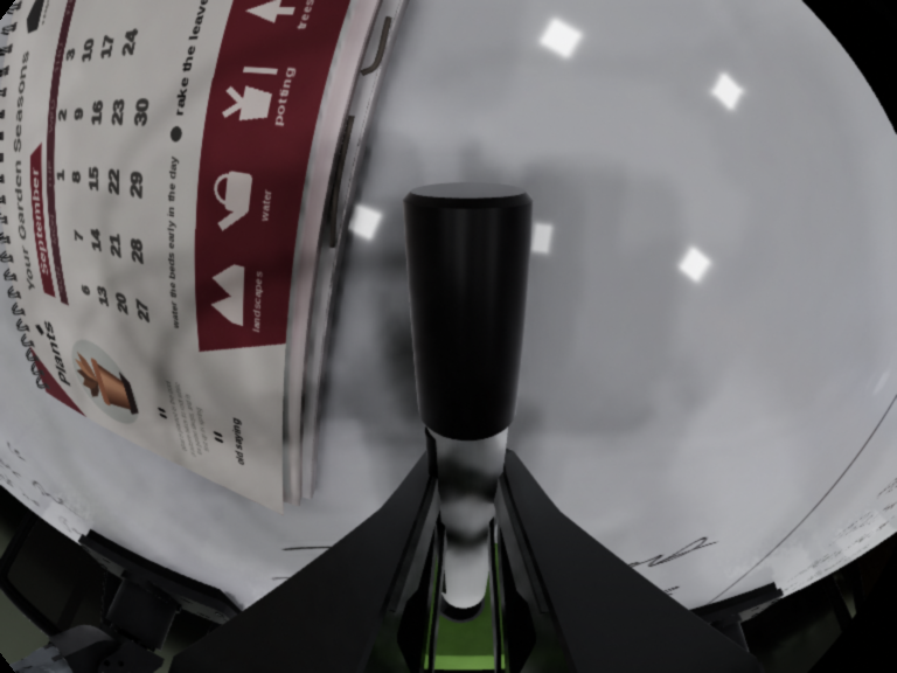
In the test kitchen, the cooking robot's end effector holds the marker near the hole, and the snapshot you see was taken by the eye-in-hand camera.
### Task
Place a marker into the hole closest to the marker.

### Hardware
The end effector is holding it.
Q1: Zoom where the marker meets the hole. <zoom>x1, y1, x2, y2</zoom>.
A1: <zoom>410, 510, 570, 670</zoom>
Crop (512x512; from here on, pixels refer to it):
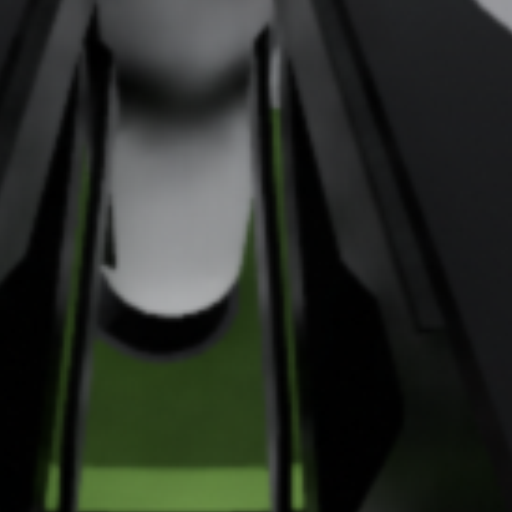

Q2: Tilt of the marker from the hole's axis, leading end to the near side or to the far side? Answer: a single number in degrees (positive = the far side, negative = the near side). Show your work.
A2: If it were straight, the marker would be seen about 22° from end-on
It's seen about 21° from end-on
Its back end leans 22 - 21 = 1° to the near side, so its leading end points to the far side
Answer: 1

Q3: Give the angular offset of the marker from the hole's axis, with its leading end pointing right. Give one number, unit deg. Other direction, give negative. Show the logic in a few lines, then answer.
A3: Leading end at (171, 258)
50 mm back along its center line: (176, 61)
If it were straight, that would be at (174, 59)
The difference has a component of 2.7 px right
At about 11.22 px/mm, that's 2.7 / 11.22 = 0.2 mm
Its back end leans asin(0.2 / 50) = 0° that way
Answer: 0
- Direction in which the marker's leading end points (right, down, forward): [0.02, 0.86, 0.50]
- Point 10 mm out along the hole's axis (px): (159, 270)
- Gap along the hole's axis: 14.0 mm
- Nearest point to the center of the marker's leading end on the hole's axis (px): (159, 259)
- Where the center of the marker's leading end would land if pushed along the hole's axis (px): (170, 294)
